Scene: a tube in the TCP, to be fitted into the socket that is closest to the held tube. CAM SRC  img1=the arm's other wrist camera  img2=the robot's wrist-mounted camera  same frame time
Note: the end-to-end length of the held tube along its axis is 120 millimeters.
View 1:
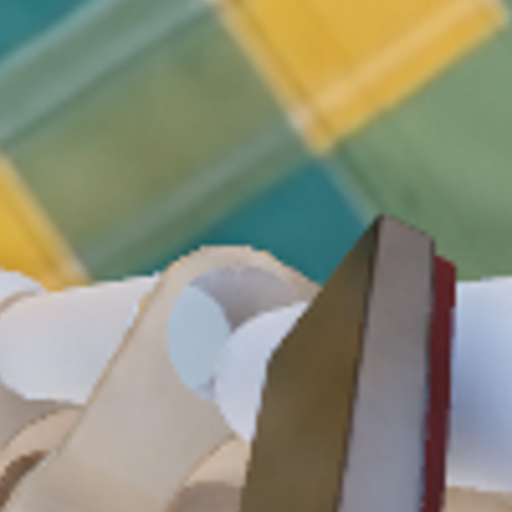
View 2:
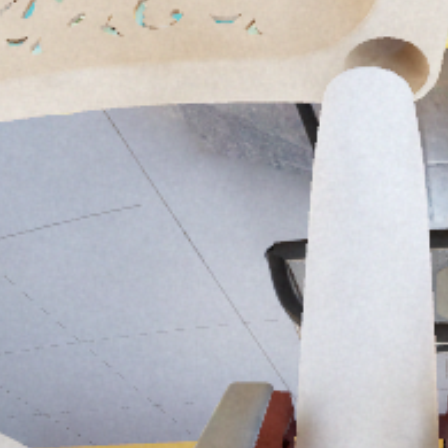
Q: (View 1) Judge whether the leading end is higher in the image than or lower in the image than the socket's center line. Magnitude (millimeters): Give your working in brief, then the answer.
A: Leading end at (284, 381), socket at (238, 336)
Gap along the axis ≈ 13.6 mm
Pushed straight in, it lands at (250, 380)
Its miss has a component of 44.3 px down in the image
Scale that way ≈ 8.85 px/mm
Offset = 44.3 / 8.85 = 5.0 mm
Answer: Lower, 5.0 mm
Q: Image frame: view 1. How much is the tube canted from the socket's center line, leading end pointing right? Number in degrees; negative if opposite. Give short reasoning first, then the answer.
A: Leading end at (284, 381)
50 mm back along its center line: (444, 384)
If it were straight, that would be at (442, 384)
The difference has a component of 2.4 px right
At about 11.03 px/mm, that's 2.4 / 11.03 = 0.2 mm
Its rear end leans asin(0.2 / 50) = 0° that way
Answer: 0
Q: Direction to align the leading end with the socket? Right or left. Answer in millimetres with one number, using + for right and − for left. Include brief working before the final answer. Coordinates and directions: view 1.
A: Leading end at (284, 381), socket at (238, 336)
Gap along the axis ≈ 13.6 mm
Pushed straight in, it lands at (250, 380)
Its miss has a component of 12.6 px right
Scale that way ≈ 8.75 px/mm
Offset = 12.6 / 8.75 = 1.4 mm
Answer: -1.4
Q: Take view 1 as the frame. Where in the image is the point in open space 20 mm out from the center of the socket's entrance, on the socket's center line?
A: (287, 334)
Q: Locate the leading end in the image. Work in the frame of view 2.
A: (368, 99)
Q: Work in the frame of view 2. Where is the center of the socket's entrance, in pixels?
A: (386, 70)
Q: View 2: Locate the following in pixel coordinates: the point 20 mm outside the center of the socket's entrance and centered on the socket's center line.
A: (389, 140)
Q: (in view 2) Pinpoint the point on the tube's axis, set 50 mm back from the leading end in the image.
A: (367, 358)
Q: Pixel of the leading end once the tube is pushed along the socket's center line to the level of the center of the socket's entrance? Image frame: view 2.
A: (367, 54)
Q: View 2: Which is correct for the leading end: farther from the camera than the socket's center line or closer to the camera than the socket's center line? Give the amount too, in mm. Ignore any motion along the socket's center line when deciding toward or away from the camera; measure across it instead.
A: Closer, 4.0 mm
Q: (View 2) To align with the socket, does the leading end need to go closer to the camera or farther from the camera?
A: Farther
